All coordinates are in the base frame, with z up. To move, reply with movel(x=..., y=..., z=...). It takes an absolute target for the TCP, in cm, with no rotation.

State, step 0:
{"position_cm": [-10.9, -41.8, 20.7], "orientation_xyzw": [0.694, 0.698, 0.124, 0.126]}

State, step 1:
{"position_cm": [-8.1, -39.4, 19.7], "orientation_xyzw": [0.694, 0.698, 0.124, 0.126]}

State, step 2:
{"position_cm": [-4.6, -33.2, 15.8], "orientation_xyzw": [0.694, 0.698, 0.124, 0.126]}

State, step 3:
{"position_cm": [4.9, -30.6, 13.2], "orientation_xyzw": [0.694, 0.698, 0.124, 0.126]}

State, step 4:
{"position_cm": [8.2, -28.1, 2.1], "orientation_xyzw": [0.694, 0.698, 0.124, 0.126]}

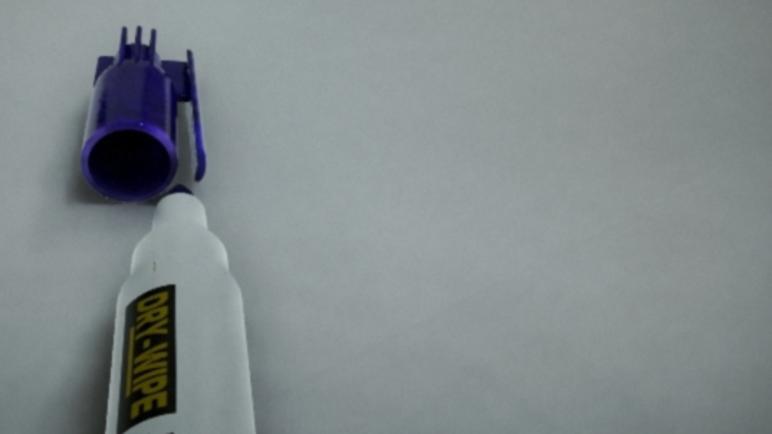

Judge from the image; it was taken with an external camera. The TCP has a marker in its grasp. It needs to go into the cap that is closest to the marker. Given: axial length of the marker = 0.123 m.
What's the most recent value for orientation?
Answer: [0.694, 0.698, 0.124, 0.126]

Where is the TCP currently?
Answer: [8.2, -28.1, 2.1]

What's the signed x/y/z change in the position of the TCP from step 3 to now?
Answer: [3.3, 2.5, -11.1]
